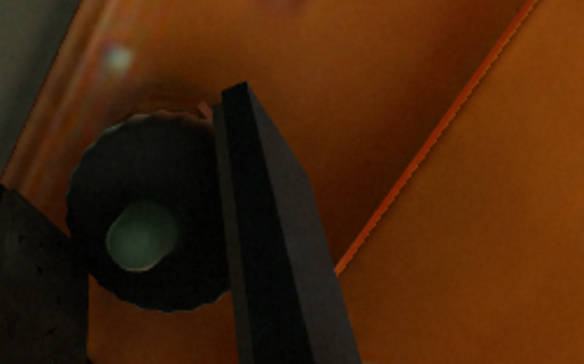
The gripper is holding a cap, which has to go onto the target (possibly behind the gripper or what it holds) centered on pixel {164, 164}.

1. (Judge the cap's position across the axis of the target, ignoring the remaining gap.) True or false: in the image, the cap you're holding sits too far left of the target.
False

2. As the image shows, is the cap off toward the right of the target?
Yes

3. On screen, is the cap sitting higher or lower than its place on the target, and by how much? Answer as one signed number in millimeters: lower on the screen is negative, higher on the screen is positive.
+2.4 mm

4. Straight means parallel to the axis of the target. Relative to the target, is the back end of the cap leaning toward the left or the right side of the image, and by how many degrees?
Toward the left side, 2 degrees

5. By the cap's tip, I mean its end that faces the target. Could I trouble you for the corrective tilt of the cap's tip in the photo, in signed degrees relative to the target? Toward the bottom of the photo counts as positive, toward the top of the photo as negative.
-3°
